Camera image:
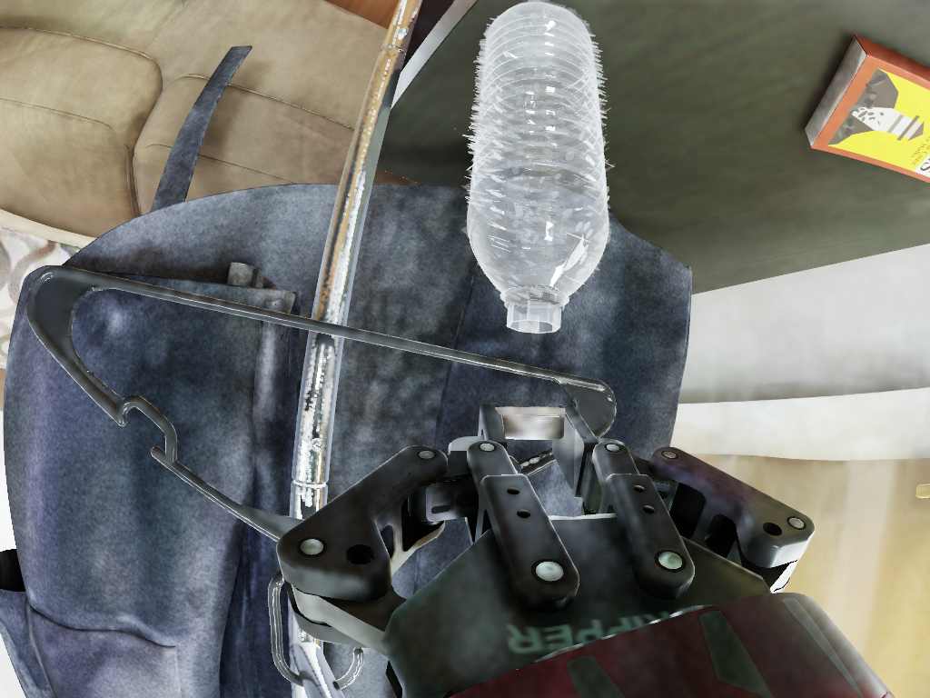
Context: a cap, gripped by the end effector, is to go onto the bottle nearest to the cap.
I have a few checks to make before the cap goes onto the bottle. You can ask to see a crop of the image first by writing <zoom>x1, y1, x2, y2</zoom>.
<zoom>440, 250, 640, 450</zoom>
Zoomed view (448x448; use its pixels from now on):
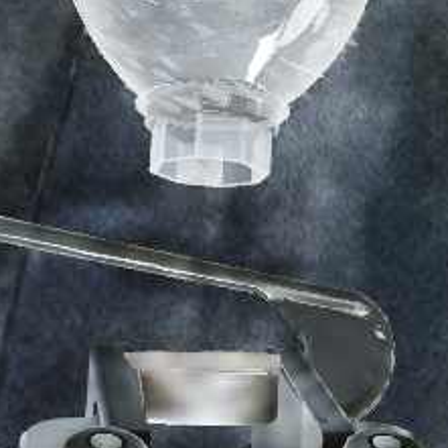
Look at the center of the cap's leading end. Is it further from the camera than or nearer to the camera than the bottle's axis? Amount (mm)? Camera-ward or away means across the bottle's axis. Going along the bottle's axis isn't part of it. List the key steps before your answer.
Leading end at (200, 355), bottle at (209, 172)
Gap along the axis ≈ 34.3 mm
Pushed straight on, it lands at (213, 166)
Its miss has a component of 6.0 px nearer to the camera
Scale that way ≈ 1.35 px/mm
Offset = 6.0 / 1.35 = 4.4 mm
Answer: 4.4 mm nearer
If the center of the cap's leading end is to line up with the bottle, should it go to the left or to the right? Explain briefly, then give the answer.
Leading end at (200, 355), bottle at (209, 172)
Gap along the axis ≈ 34.3 mm
Pushed straight on, it lands at (213, 166)
Its miss has a component of 3.7 px to the right
Scale that way ≈ 5.36 px/mm
Offset = 3.7 / 5.36 = 0.7 mm
Answer: left
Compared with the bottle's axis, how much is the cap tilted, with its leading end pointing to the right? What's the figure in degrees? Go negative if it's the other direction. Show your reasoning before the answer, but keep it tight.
Leading end at (200, 355)
10 mm back along its center line: (199, 411)
If it were straight, that would be at (195, 411)
The difference has a component of 3.5 px to the right
At about 5.64 px/mm, that's 3.5 / 5.64 = 0.6 mm
Its back end leans asin(0.6 / 10) = 3° that way, so its leading end points to the left
Answer: -3
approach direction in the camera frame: [0.09, -0.98, 0.18]
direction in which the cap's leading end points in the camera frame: [0.03, -0.98, 0.19]
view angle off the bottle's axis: 76 degrees
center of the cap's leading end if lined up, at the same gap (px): (196, 356)
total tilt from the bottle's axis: 4 degrees
